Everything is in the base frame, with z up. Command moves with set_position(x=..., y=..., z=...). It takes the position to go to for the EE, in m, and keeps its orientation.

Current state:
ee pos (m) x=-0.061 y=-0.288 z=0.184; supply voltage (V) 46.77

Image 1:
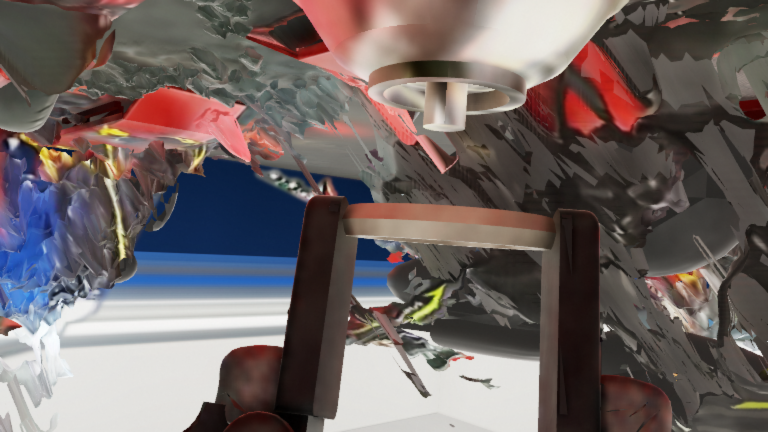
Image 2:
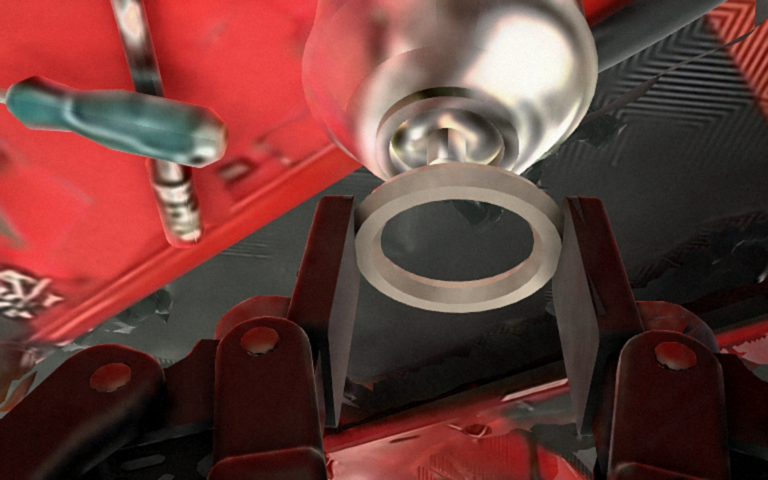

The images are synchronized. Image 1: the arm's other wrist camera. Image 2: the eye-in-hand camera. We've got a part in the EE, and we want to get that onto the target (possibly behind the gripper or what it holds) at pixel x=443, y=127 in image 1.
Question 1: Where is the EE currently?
x=-0.061 y=-0.288 z=0.184
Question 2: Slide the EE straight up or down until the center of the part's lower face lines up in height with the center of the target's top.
set_position(x=-0.061, y=-0.288, z=0.168)
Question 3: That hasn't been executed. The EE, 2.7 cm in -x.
set_position(x=-0.088, y=-0.288, z=0.184)
